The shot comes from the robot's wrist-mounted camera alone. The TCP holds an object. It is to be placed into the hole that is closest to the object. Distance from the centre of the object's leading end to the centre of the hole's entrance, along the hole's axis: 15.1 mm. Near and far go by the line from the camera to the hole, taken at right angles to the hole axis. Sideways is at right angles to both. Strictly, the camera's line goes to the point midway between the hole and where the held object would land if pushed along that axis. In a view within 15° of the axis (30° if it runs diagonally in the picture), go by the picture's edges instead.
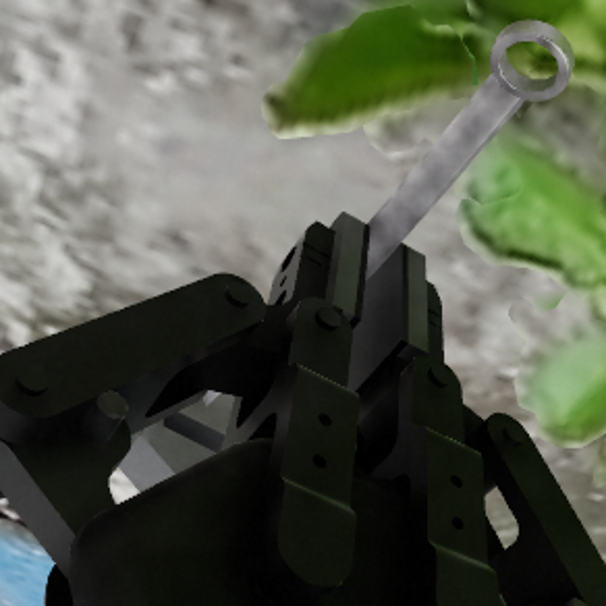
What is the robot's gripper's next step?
Swing the object's rear end 5° away from the camera, pivoting on its leading end. Turn it 11° counterclockwise, as seen from its rear end. Move the object 2.2 mm away from the camera. Then slide it straight in.
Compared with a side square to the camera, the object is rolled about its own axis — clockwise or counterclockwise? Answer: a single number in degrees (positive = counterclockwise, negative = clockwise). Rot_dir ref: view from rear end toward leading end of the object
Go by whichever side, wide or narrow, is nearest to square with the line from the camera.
10
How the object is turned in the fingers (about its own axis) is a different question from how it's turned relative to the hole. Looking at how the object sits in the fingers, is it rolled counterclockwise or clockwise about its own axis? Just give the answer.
clockwise
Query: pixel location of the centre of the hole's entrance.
[204, 435]
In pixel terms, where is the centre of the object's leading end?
[224, 413]
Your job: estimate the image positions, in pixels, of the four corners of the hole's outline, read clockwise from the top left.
[168, 406], [244, 445], [240, 464], [162, 425]
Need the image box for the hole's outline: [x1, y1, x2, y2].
[162, 406, 244, 464]
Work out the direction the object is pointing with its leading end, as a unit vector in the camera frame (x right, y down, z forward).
[-0.45, 0.64, 0.63]
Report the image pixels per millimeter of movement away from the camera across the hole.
2.4
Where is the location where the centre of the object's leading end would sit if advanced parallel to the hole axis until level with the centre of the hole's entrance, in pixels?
[200, 439]
